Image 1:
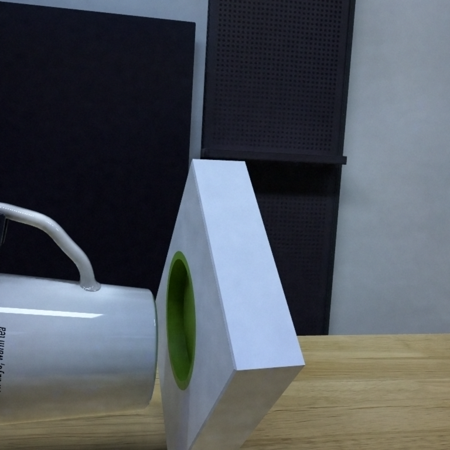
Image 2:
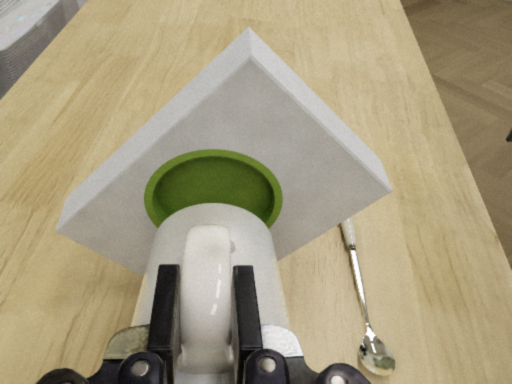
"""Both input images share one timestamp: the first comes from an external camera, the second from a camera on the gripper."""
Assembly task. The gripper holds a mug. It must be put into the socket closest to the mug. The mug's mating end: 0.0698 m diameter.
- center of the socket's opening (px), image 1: [179, 319]
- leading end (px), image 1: [147, 348]
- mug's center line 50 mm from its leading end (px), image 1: [57, 347]
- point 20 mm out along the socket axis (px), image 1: [145, 320]
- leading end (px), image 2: [213, 245]
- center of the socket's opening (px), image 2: [214, 203]
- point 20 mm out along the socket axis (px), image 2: [213, 229]
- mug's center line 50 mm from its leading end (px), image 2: [211, 318]
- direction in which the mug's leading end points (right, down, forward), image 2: [-0.05, -0.63, 0.77]
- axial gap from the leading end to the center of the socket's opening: 18.0 mm
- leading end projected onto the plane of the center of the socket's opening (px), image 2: [214, 222]
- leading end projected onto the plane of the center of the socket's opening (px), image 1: [178, 346]
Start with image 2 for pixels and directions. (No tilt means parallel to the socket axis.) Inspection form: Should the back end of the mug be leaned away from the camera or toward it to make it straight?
The back end should be leaned 4° away from the camera.
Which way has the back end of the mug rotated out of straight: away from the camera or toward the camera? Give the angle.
Toward the camera, 4°
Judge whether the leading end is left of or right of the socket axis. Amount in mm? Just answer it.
right, 0.2 mm
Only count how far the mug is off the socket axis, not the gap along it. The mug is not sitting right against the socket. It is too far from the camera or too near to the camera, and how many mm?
Too far from the camera, by 16.4 mm.
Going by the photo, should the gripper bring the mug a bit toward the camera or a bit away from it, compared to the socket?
A bit toward the camera, 16.4 mm.
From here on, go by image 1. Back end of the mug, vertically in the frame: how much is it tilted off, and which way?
4°, up
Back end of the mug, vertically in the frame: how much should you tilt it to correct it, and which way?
4°, down
